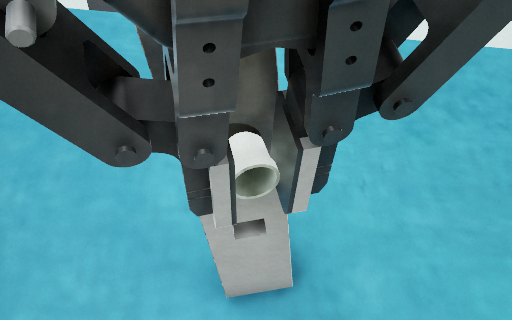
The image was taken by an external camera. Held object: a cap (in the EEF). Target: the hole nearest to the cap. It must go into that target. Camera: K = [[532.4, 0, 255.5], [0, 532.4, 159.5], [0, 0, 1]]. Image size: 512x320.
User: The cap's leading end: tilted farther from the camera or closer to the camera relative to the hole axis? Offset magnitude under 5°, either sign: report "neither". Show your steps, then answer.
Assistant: If it were straight, the cap would be seen about 52° from end-on
It's seen about 49° from end-on
Its rear end leans 52 - 49 = 3° closer to the camera, so its leading end points farther from the camera
Answer: neither
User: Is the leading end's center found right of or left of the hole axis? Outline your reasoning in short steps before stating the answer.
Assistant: Leading end at (241, 144), hole at (232, 143)
Gap along the axis ≈ 4.0 mm
Pushed straight in, it lands at (240, 135)
Its miss has a component of 8.8 px right
Scale that way ≈ 2.91 px/mm
Offset = 8.8 / 2.91 = 3.0 mm
Answer: Right
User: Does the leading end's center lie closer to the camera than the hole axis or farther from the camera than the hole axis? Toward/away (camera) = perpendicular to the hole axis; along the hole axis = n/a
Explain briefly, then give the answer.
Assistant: Leading end at (241, 144), hole at (232, 143)
Gap along the axis ≈ 4.0 mm
Pushed straight in, it lands at (240, 135)
Its miss has a component of 6.6 px closer to the camera
Scale that way ≈ 1.83 px/mm
Offset = 6.6 / 1.83 = 3.6 mm
Answer: Closer
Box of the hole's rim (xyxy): [203, 123, 262, 161]
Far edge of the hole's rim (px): (235, 161)
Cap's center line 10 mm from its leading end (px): (249, 166)
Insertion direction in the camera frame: [-0.14, -0.79, 0.59]
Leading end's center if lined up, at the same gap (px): (234, 152)
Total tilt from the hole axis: 8°
